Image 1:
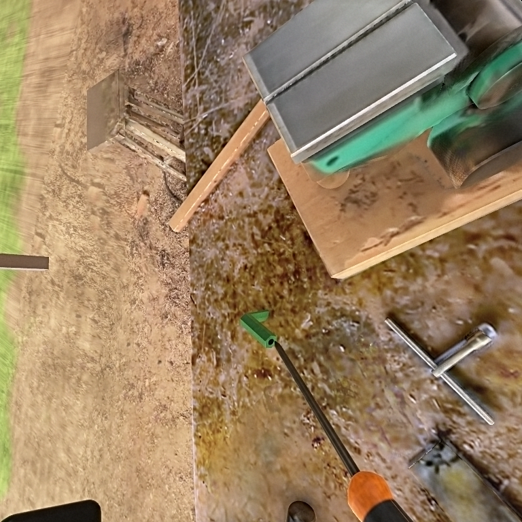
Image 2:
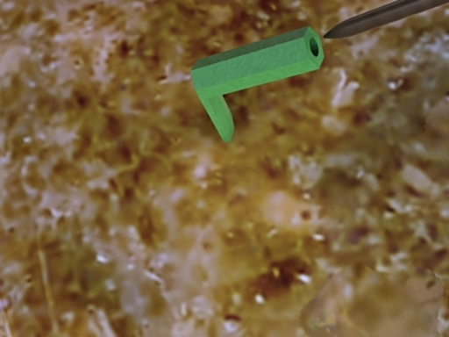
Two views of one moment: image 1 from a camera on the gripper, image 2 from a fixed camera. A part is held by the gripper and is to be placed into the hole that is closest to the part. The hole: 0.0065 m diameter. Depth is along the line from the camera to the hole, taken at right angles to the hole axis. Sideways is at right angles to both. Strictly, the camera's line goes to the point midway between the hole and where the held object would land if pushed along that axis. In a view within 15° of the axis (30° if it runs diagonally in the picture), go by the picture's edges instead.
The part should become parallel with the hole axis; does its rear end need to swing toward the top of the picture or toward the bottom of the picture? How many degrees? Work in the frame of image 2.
down, 3 deg

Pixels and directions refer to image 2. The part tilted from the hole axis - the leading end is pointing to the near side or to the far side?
far side

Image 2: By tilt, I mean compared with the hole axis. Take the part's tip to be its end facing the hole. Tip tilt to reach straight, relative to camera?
16° toward the camera.

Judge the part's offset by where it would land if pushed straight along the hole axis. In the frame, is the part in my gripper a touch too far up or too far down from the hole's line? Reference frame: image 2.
up

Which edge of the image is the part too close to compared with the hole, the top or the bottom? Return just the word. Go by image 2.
top

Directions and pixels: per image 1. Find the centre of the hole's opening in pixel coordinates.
(271, 341)

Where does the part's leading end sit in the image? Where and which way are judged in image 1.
(274, 341)

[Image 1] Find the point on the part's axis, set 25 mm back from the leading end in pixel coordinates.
(285, 358)

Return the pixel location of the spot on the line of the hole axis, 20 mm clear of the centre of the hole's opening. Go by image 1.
(284, 353)

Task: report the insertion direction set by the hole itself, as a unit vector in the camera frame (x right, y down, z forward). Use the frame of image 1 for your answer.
[-0.55, -0.30, 0.78]

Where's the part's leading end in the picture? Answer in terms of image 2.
(324, 36)

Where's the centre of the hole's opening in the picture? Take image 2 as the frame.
(314, 47)

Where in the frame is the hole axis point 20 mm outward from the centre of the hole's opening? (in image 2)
(370, 31)

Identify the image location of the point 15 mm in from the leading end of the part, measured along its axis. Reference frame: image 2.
(360, 24)

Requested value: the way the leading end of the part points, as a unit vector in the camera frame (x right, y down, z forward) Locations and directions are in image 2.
[-0.64, 0.13, 0.75]

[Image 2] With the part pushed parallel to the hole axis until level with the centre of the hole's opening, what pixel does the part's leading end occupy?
(314, 39)

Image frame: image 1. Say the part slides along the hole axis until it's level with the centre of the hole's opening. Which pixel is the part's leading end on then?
(272, 339)

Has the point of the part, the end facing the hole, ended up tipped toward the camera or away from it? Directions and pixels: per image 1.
Away from it
